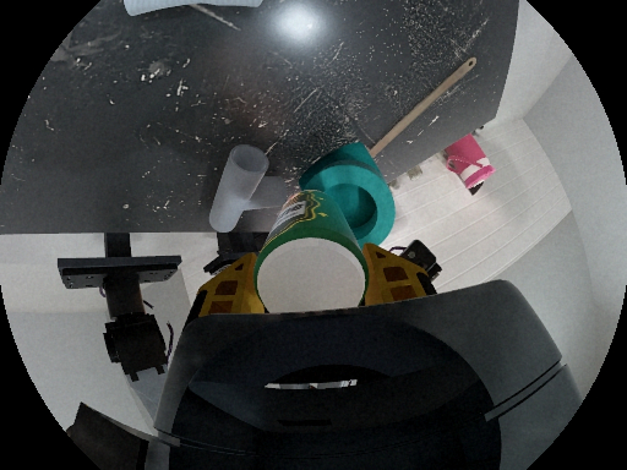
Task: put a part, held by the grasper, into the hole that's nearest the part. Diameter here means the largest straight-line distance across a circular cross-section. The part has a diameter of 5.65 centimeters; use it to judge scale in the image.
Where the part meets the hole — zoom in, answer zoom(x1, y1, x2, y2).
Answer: zoom(190, 110, 440, 360)
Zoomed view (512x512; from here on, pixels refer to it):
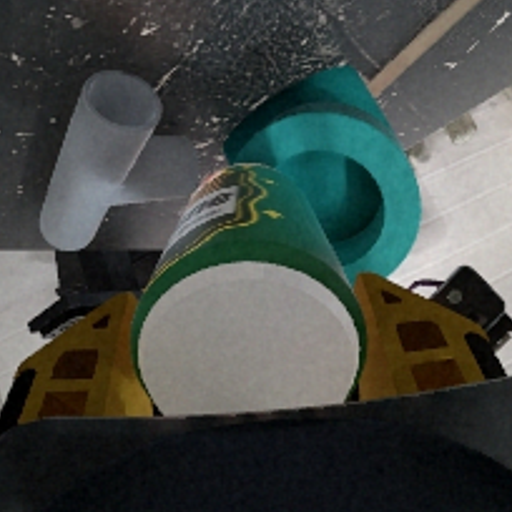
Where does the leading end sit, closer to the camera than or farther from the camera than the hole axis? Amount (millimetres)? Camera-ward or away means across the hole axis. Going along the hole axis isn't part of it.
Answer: 13.8 mm farther
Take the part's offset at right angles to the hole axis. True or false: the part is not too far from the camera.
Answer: False
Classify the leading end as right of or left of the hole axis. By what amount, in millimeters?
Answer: 30.2 mm left
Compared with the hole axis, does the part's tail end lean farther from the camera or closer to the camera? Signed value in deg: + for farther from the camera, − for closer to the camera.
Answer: -10
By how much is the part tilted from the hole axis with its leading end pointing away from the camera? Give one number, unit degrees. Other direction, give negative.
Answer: 10
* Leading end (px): (248, 218)
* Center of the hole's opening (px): (320, 212)
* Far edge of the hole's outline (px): (297, 264)
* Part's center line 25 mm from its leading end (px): (248, 235)
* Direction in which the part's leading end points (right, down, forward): [-0.01, -0.36, 0.93]
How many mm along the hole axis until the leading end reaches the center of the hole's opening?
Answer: Hard to tell from this far: roughly 0 to 11 mm. A closer look would settle it.
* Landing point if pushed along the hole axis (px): (251, 213)
